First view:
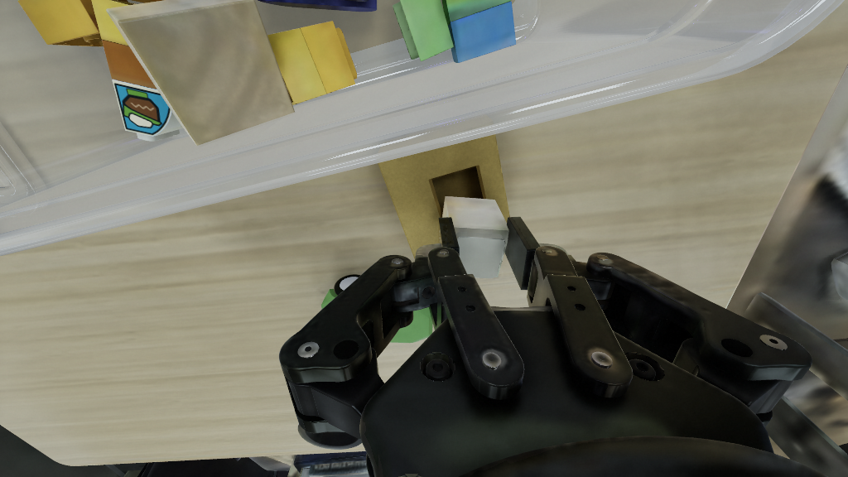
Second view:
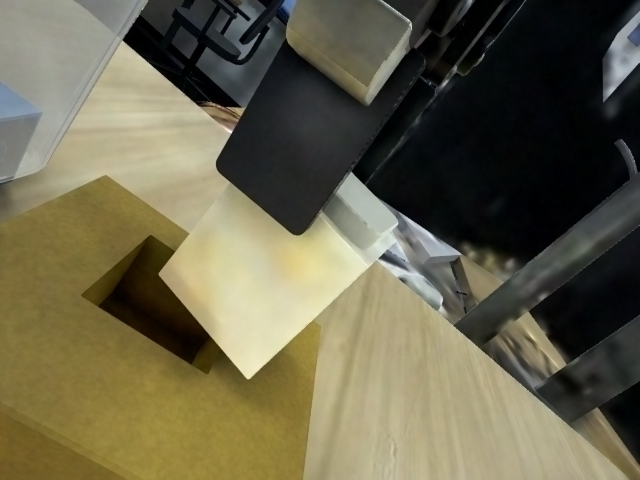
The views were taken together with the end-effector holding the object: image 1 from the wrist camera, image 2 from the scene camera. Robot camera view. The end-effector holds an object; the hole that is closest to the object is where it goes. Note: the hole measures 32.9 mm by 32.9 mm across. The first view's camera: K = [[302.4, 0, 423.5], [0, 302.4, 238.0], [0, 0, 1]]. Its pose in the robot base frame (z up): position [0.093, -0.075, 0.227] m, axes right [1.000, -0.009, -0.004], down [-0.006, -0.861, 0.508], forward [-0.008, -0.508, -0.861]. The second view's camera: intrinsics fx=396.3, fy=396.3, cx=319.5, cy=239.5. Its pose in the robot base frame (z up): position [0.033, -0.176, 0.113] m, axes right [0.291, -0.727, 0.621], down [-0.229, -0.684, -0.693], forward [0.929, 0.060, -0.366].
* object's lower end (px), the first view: [466, 219]
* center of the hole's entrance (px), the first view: [459, 195]
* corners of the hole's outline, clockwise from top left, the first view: [428, 179], [479, 164], [488, 210], [441, 223]
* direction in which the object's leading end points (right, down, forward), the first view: [-0.02, -0.53, 0.84]
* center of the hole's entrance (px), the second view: [176, 296]
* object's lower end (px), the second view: [238, 304]
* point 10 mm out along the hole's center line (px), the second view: [195, 271]
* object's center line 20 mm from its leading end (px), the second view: [286, 254]
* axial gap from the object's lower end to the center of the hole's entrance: 8.8 mm
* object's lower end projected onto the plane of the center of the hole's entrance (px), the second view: [220, 325]
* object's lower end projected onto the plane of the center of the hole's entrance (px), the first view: [464, 213]
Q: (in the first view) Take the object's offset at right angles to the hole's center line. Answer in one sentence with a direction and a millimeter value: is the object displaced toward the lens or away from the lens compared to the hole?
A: It is displaced 14.0 mm away from the lens.
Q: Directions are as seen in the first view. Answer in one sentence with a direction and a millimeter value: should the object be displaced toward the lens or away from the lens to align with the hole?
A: It should be displaced 14.0 mm toward the lens.
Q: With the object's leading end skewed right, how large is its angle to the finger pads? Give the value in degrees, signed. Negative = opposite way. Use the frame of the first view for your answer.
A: -1
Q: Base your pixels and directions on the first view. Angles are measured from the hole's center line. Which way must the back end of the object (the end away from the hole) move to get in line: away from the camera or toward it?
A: Toward it
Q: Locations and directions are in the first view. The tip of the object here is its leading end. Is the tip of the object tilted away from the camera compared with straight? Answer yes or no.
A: no
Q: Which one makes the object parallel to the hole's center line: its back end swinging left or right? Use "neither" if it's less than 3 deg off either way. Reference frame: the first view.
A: neither
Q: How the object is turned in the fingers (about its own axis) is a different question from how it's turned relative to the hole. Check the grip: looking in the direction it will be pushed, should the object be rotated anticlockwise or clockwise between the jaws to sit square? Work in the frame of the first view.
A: It should be rotated anticlockwise between the jaws.
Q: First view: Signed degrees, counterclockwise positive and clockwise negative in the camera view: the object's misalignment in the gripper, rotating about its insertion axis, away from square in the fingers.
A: -6°
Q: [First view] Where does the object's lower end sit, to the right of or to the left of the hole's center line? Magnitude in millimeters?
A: 0.4 mm right
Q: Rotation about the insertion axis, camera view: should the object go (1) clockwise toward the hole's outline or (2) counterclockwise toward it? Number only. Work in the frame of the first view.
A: 2
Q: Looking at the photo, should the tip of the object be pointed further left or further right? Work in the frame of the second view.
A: It should be pointed further right.
